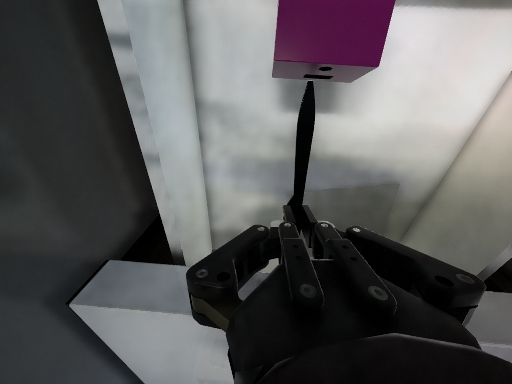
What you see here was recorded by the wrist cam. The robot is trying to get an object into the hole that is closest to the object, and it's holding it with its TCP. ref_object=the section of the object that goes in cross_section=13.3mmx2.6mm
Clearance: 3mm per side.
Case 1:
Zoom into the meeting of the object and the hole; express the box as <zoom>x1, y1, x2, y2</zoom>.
<zoom>260, 60, 360, 160</zoom>
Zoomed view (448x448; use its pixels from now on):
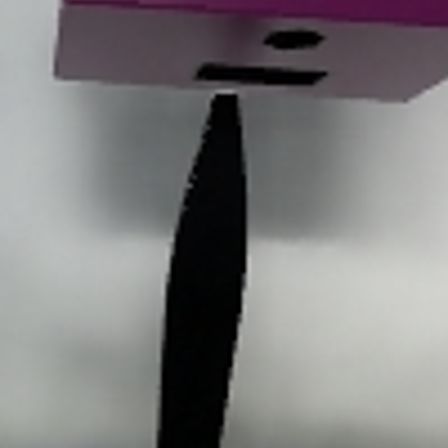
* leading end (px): (225, 95)
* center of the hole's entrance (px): (258, 76)
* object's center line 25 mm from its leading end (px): (209, 262)
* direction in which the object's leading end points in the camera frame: [0.01, -0.94, -0.34]
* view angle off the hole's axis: 75°
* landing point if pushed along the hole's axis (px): (228, 79)
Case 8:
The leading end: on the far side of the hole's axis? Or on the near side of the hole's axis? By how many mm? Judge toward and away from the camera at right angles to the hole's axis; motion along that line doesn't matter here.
Unclear from this view: probably between 2.0 mm to the near side and 8.0 mm to the far side. I'd look again from closer, or from another side.
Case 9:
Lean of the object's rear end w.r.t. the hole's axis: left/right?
right
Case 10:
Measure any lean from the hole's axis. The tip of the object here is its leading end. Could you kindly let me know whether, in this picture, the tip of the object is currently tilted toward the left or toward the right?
The tip is tilted toward the left.
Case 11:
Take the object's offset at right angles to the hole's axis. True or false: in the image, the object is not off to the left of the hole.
False
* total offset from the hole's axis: 4.9 mm
